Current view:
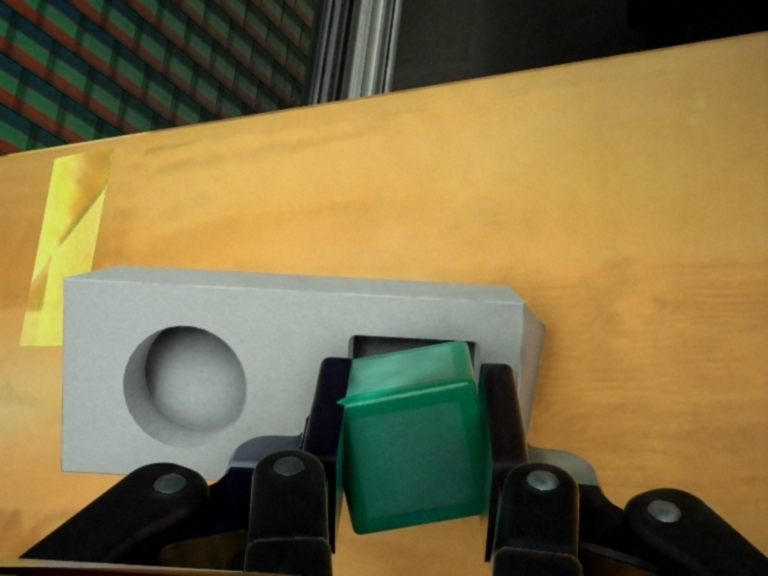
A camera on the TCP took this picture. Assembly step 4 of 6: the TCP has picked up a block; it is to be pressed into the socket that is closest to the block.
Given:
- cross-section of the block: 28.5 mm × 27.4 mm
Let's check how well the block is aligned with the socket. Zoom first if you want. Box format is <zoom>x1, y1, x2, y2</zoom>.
<zoom>320, 270, 550, 500</zoom>
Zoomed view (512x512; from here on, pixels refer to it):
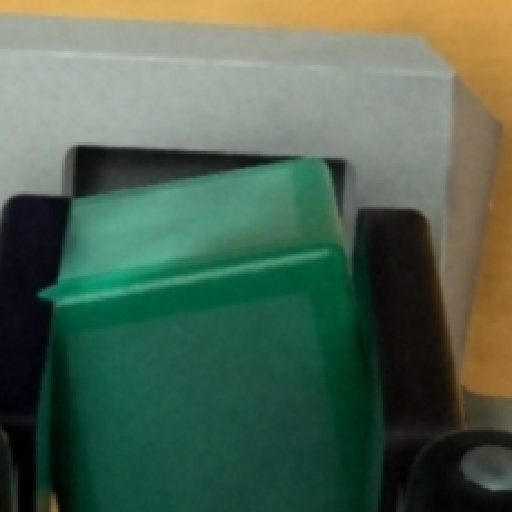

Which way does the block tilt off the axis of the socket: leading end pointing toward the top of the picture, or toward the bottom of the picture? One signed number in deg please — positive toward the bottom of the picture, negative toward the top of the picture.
-6

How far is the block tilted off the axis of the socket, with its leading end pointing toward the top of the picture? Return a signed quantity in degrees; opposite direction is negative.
+6

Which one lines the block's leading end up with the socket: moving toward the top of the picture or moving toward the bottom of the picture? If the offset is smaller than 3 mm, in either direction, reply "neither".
neither

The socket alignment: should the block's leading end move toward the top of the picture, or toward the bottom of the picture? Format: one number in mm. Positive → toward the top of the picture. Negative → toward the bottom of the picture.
-0.1

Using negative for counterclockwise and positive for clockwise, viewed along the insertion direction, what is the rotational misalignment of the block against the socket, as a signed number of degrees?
-14°

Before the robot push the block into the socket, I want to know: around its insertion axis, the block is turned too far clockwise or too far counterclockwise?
Too far counterclockwise

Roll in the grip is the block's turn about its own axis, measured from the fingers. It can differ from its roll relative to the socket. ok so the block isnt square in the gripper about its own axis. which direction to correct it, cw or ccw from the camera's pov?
cw

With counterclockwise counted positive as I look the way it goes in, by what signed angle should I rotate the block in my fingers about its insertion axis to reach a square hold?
-14°

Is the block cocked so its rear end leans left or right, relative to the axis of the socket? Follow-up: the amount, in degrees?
0°

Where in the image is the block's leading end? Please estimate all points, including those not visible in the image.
(207, 308)

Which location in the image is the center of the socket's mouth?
(203, 290)

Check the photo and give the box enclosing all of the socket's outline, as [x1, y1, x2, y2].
[51, 143, 357, 434]

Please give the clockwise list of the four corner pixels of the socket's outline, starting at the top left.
(64, 143), (357, 159), (340, 434), (51, 417)

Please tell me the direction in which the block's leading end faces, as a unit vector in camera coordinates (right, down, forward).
[0.03, -0.21, 0.98]

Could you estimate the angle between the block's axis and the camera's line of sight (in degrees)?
19

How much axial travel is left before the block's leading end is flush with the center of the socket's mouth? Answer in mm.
Hard to tell when looking along the axis: probably 2 to 24 mm. A side view would help.

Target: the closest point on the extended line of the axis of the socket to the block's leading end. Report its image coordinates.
(202, 308)

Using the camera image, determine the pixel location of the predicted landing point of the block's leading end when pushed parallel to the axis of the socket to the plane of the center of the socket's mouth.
(208, 289)
